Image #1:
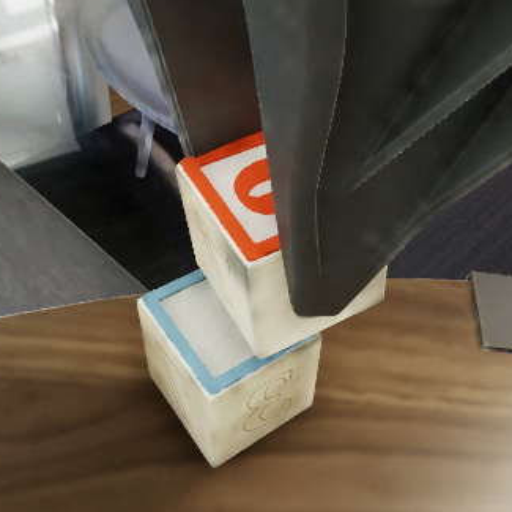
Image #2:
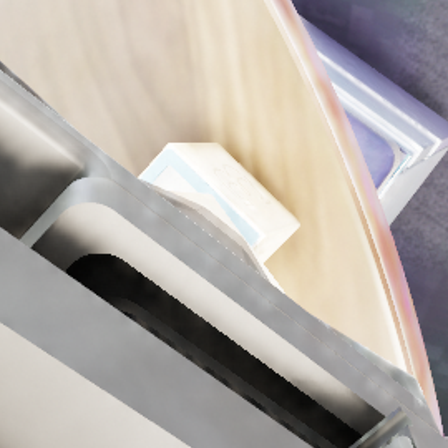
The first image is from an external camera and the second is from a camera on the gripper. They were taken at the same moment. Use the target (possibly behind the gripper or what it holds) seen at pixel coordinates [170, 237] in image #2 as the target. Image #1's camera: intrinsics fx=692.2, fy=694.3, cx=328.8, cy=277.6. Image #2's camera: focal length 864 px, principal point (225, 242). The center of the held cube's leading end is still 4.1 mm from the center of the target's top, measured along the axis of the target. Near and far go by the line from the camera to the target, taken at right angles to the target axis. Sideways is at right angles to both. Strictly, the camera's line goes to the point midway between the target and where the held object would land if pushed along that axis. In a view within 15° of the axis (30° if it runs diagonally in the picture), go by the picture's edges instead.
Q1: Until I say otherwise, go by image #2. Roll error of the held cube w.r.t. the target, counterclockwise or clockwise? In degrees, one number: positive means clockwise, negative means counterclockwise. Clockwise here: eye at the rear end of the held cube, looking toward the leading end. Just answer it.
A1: 6.1
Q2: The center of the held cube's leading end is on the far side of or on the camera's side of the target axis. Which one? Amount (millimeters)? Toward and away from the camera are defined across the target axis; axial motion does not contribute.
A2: Camera's side, 2.6 mm
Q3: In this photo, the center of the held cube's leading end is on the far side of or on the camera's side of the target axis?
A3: Camera's side
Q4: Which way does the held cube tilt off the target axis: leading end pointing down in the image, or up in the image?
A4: Down
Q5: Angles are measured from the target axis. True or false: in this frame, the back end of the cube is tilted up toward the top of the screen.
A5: True
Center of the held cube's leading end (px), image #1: (288, 281)
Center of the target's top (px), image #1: (230, 313)
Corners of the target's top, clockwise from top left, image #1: (136, 295), (246, 246), (323, 332), (210, 394)
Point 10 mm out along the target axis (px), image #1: (232, 282)
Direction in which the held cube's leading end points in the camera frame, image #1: [-0.04, 0.64, 0.77]
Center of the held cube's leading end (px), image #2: (201, 292)
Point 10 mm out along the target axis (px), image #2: (151, 244)
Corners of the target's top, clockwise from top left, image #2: (168, 142), (261, 236), (173, 328), (86, 237)
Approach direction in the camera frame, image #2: [0.33, -0.16, 0.93]
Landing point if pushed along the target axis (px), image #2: (208, 288)
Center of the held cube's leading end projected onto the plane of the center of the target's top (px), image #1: (287, 294)
